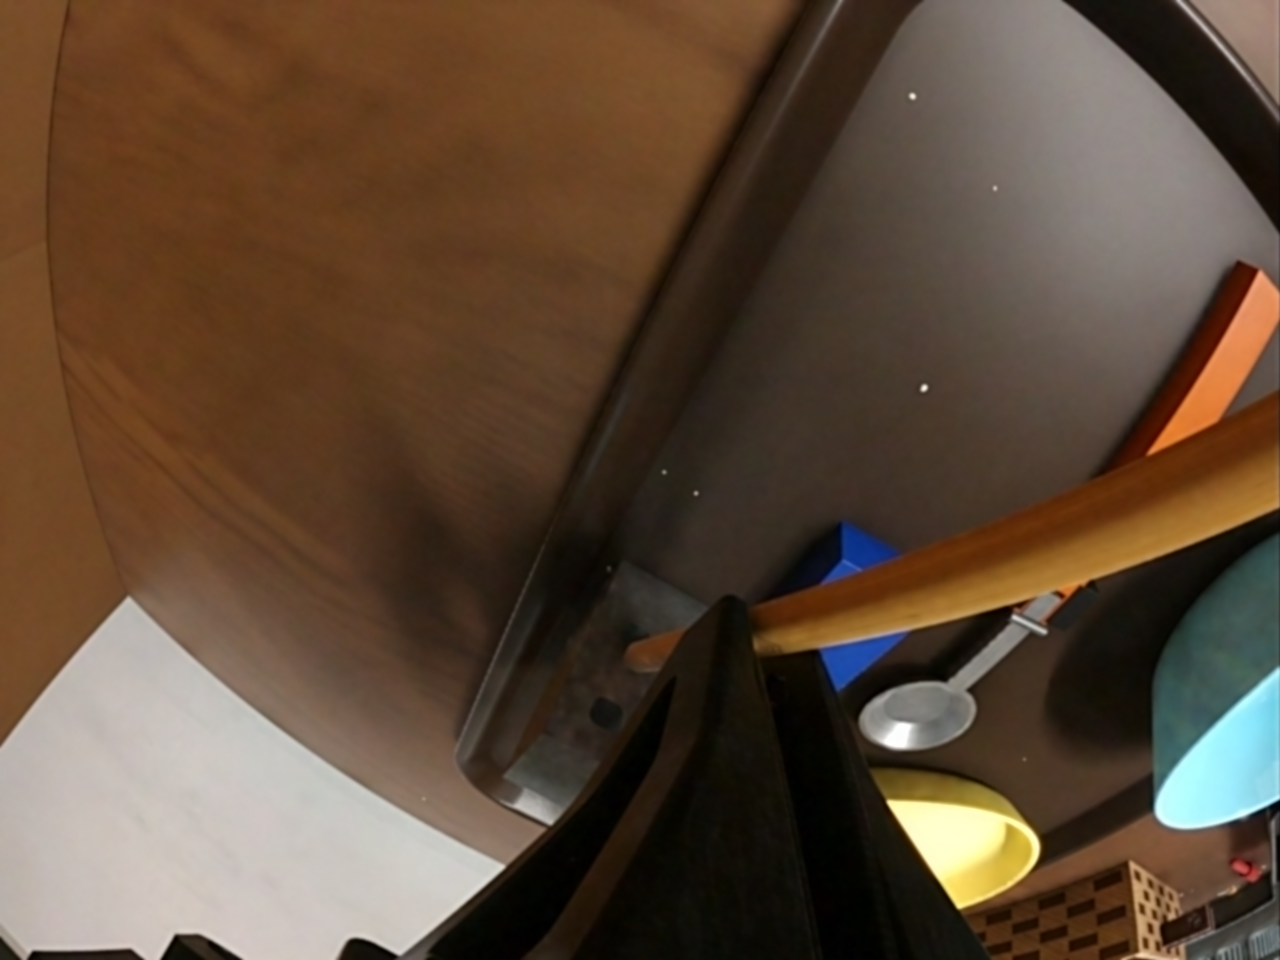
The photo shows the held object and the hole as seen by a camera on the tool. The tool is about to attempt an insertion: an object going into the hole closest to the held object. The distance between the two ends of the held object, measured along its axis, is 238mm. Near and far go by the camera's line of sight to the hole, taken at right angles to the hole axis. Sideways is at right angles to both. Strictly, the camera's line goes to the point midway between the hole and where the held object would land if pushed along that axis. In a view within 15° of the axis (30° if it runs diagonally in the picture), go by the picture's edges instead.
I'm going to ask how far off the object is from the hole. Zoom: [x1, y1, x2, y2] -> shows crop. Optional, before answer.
[540, 560, 720, 740]
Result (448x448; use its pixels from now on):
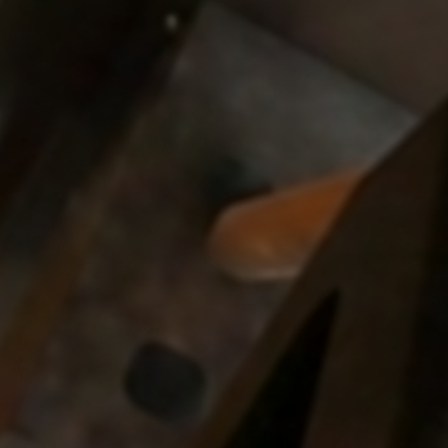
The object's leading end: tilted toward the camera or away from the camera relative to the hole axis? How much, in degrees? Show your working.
Leading end at [240, 243]
10 mm back along its center line: [270, 237]
If it were straight, that would be at [284, 196]
The difference has a component of 32.7 px toward the camera
At about 7.77 px/mm, that's 32.7 / 7.77 = 4.2 mm
Its rear end leans asin(4.2 / 10) = 25° that way, so its leading end points away from the camera
So: Away, 25 degrees
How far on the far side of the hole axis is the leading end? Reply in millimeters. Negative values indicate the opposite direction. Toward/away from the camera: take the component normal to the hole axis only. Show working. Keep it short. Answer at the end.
Leading end at [240, 243], hole at [238, 191]
Gap along the axis ≈ 2.2 mm
Pushed straight in, it lands at [231, 253]
Its miss has a component of 50.5 px toward the camera
Scale that way ≈ 7.26 px/mm
Offset = 50.5 / 7.26 = 7.0 mm
So: -7.0
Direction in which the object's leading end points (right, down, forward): [-0.29, 0.35, 0.89]
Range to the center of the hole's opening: 15.4 cm
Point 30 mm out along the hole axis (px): [375, 33]
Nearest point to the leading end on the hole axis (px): [246, 181]
